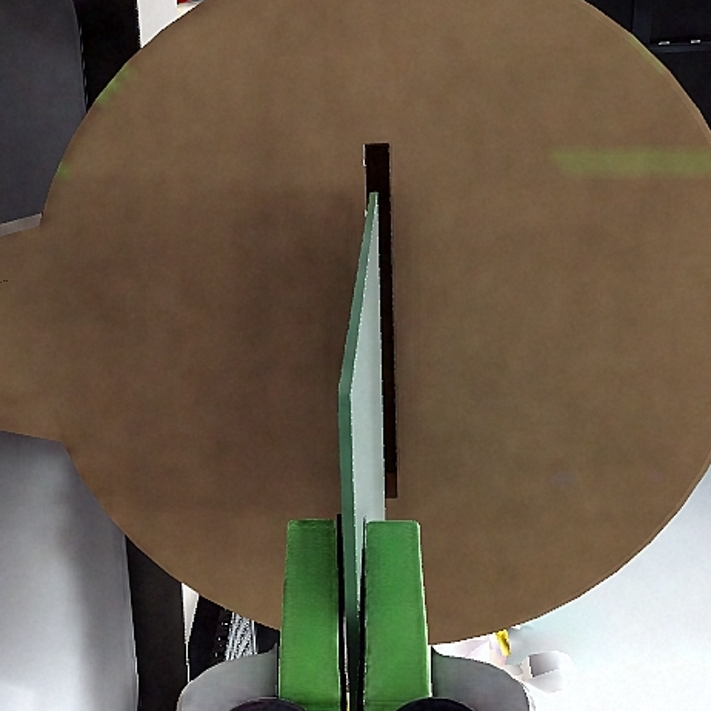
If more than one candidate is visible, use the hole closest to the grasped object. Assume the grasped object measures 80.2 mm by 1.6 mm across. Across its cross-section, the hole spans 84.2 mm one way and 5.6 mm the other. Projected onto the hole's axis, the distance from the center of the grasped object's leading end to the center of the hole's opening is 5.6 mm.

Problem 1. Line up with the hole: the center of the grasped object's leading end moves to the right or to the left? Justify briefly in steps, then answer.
Leading end at (378, 366), hole at (381, 328)
Gap along the axis ≈ 5.6 mm
Pushed straight in, it lands at (378, 359)
Its miss has a component of 3.1 px to the left
Scale that way ≈ 4.35 px/mm
Offset = 3.1 / 4.35 = 0.7 mm
Final answer: Right
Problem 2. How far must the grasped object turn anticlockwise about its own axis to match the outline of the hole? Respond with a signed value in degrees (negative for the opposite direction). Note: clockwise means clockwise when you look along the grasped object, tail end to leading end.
0
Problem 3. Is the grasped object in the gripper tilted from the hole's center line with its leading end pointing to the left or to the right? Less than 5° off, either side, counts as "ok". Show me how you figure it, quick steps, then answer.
Leading end at (378, 366)
50 mm back along its center line: (371, 458)
If it were straight, that would be at (377, 443)
The difference has a component of 5.8 px to the left
At about 5.42 px/mm, that's 5.8 / 5.42 = 1.1 mm
Its tail end leans asin(1.1 / 50) = 1° that way, so its leading end points to the right
Final answer: ok
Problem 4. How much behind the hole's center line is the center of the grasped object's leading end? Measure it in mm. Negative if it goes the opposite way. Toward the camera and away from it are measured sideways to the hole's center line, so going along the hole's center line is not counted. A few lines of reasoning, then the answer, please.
Leading end at (378, 366), hole at (381, 328)
Gap along the axis ≈ 5.6 mm
Pushed straight in, it lands at (378, 359)
Its miss has a component of 31.2 px away from the viewer
Scale that way ≈ 4.17 px/mm
Offset = 31.2 / 4.17 = 7.5 mm
Final answer: 7.5
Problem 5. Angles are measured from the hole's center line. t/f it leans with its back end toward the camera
false
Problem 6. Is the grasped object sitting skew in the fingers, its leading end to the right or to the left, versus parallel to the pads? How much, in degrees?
Right, 2°
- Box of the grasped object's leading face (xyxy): [369, 192, 385, 524]
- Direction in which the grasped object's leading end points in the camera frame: [0.12, -0.33, 0.94]
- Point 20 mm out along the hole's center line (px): (381, 352)
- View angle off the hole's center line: 15°
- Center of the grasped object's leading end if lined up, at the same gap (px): (381, 334)
